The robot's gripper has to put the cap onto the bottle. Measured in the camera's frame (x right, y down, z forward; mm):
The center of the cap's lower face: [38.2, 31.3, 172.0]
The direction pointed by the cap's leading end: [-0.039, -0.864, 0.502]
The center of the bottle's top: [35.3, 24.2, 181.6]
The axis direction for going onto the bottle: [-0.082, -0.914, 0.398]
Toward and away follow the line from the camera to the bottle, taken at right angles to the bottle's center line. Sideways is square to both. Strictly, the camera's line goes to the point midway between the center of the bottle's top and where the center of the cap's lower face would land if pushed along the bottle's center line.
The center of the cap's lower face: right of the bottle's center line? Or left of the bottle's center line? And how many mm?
3.3 mm right
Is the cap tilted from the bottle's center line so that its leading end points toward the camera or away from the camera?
Away
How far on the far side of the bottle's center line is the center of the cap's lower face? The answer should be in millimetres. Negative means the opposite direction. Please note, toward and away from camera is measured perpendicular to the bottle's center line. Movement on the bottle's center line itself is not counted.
-5.4
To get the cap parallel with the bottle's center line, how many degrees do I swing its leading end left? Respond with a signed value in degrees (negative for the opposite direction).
1
